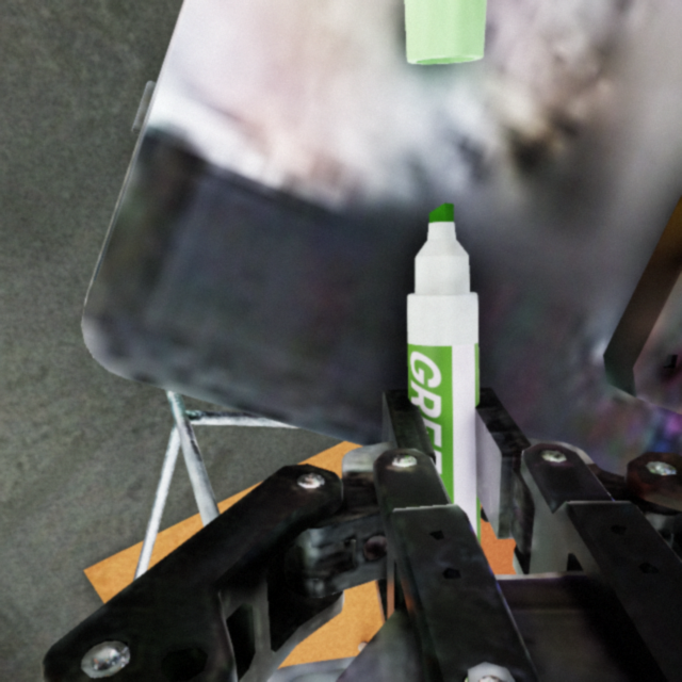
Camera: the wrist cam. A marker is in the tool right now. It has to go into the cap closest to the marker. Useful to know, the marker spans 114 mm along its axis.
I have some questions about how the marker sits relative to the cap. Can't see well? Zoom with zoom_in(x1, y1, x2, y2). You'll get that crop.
zoom_in(230, 0, 650, 420)
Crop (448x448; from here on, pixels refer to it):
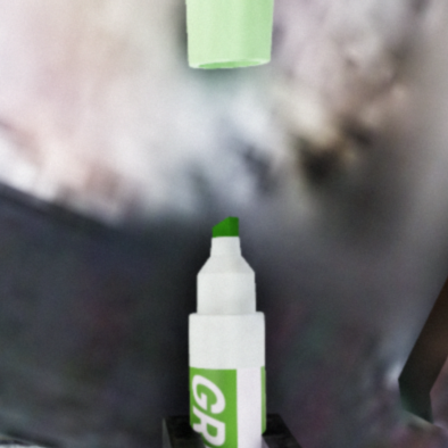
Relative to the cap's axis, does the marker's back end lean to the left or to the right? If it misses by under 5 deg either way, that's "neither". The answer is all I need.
neither
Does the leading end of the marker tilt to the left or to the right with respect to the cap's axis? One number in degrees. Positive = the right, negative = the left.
-1.1
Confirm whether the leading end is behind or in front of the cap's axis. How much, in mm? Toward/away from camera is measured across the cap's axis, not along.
Can't tell exactly from this view: somewhere between 12 mm in front and 0 mm. I'd look again from closer, or from another side.
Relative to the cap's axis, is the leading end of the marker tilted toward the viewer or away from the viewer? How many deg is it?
Away, 12.5 deg
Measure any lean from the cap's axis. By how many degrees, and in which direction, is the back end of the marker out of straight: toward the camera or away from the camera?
12.5°, toward the camera
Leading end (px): (227, 217)
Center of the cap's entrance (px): (229, 64)
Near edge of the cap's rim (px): (229, 61)
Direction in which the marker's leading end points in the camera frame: [-0.03, -0.99, -0.10]
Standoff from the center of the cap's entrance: 32 mm
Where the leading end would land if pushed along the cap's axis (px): (228, 63)
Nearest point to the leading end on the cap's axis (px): (227, 216)
